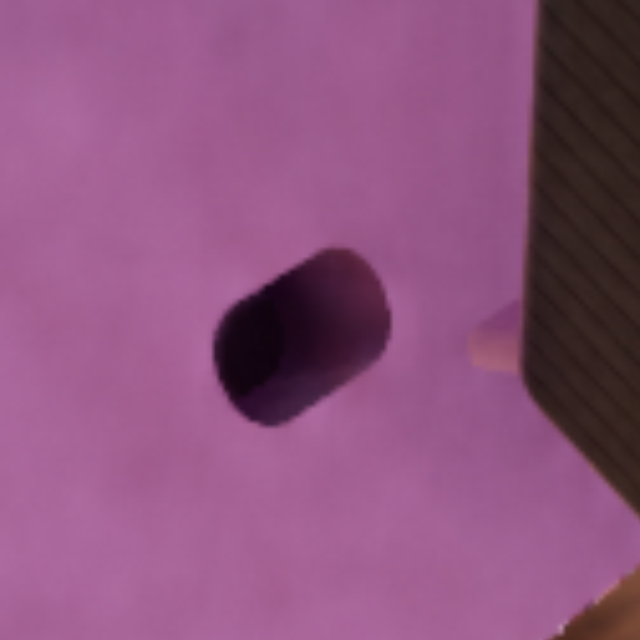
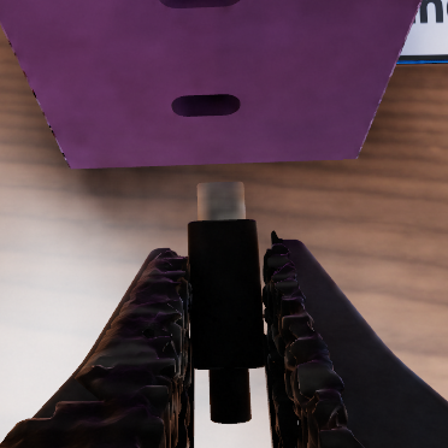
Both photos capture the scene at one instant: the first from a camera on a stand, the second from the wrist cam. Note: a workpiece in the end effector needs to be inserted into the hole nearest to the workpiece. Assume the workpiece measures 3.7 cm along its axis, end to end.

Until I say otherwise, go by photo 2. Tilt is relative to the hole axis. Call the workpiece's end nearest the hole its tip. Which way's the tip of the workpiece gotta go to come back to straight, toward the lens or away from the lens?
Away
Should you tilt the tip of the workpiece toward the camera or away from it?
away
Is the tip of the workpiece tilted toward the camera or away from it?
toward
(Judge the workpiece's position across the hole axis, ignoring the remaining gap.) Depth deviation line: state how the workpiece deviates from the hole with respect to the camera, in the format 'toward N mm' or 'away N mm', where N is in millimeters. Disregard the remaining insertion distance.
away 2 mm
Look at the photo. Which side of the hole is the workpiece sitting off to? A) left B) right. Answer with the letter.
B
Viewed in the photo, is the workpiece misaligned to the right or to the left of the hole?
Right
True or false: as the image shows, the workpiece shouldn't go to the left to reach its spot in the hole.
False
